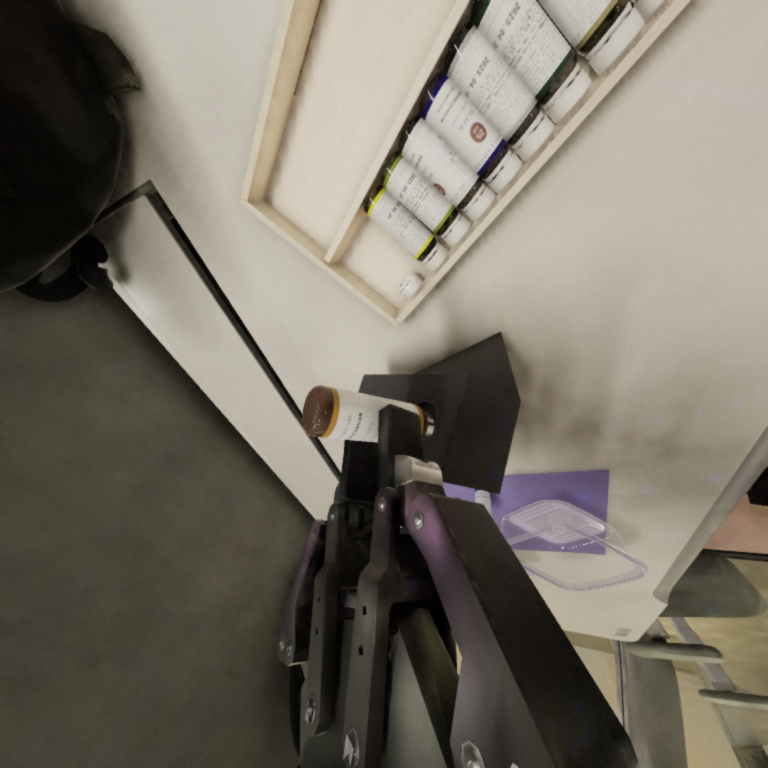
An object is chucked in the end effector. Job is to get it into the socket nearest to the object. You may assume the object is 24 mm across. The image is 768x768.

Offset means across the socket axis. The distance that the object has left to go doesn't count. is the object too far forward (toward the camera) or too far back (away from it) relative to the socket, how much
too far forward, 17.0 mm

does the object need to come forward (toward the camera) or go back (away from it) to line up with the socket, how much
back, 17.0 mm

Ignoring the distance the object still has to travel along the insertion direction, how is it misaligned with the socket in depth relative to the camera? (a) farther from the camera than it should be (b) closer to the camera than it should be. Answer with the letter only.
b

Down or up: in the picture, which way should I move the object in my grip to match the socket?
up

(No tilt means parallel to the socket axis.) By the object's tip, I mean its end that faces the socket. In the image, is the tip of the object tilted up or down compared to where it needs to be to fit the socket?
up

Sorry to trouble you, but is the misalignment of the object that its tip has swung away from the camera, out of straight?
Yes
